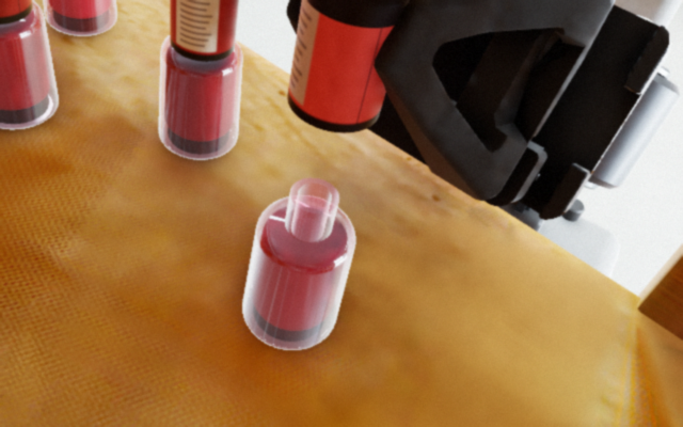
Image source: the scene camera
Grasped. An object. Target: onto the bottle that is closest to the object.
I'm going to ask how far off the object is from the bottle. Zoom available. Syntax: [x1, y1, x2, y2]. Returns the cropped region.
[160, 0, 490, 330]
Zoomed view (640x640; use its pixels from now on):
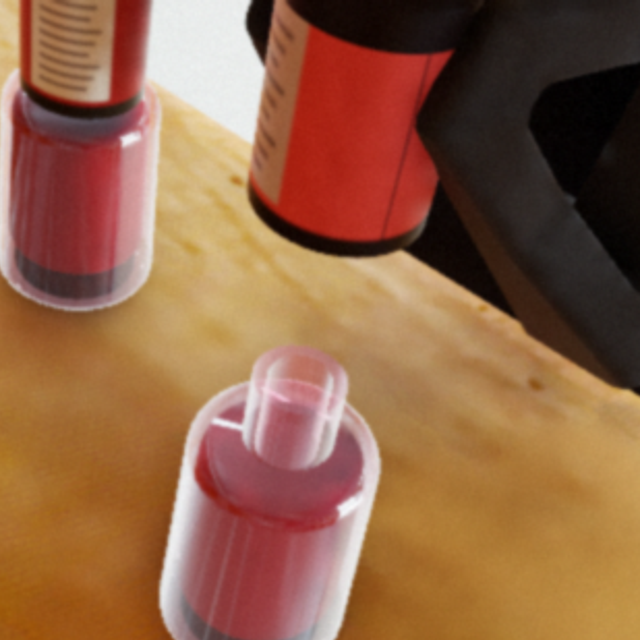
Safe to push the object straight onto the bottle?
Yes. It's lined up and straight, so guide it straight on.
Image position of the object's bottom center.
(337, 199)
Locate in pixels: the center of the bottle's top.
(300, 378)
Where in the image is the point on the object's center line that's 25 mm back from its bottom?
(379, 9)
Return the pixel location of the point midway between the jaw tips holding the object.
(363, 18)
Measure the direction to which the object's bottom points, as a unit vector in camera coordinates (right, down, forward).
[-0.19, 0.70, 0.69]
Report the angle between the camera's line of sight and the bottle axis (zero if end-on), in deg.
45.2°
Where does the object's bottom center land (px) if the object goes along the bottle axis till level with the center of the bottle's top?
(298, 375)
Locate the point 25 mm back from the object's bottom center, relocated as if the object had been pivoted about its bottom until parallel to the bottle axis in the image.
(377, 13)
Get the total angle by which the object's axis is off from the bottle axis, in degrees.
1.9°
